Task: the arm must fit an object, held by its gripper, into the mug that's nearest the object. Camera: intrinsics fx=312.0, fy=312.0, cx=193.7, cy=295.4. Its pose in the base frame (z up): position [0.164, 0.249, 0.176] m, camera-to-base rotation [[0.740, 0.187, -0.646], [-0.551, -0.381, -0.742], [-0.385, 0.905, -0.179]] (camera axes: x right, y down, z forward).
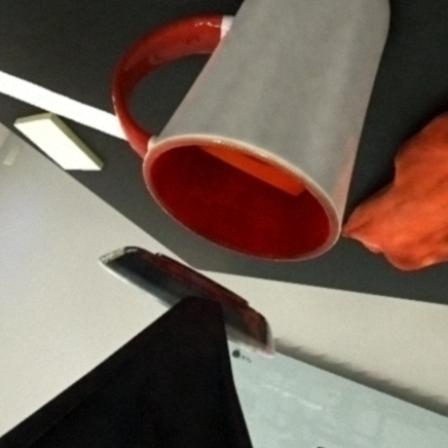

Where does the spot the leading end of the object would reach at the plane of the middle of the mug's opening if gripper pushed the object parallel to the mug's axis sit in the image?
[228, 217]

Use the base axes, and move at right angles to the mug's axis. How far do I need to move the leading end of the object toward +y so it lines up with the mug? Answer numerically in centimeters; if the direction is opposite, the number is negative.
0.21

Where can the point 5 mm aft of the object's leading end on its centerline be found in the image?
[197, 287]

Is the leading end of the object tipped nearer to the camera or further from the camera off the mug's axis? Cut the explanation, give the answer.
nearer

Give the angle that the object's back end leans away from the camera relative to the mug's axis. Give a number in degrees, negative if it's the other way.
12

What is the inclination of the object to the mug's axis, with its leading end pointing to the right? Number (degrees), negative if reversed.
6

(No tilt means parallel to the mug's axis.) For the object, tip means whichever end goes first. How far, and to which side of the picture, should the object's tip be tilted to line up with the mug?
6° to the left

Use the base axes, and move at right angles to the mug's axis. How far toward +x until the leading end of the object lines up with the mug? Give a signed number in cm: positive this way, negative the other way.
0.39

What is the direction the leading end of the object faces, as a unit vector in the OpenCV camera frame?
[0.48, -0.87, -0.02]

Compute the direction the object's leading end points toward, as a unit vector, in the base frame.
[0.21, 0.08, -0.97]

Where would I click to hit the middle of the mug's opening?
[233, 214]

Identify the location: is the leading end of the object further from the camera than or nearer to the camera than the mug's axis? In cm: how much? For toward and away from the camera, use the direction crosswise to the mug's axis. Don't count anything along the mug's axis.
0.41 cm further

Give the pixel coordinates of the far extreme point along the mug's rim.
[220, 245]

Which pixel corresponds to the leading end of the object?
[203, 277]

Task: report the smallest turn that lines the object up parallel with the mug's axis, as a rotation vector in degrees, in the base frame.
[-5, 12, 0]
